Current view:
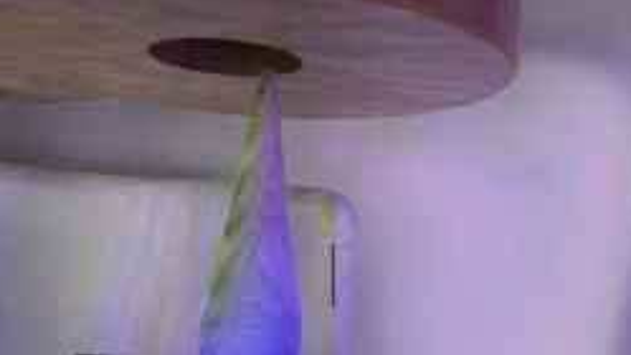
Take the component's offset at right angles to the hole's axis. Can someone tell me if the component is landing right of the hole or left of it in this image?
It's landing right of it.
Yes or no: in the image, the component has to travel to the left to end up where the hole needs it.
Yes
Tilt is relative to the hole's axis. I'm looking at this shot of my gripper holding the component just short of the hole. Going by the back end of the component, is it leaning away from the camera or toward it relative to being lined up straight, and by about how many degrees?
Toward the camera, 3.3°
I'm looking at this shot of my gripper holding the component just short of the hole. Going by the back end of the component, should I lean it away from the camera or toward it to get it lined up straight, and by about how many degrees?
Away from the camera, 3.3°
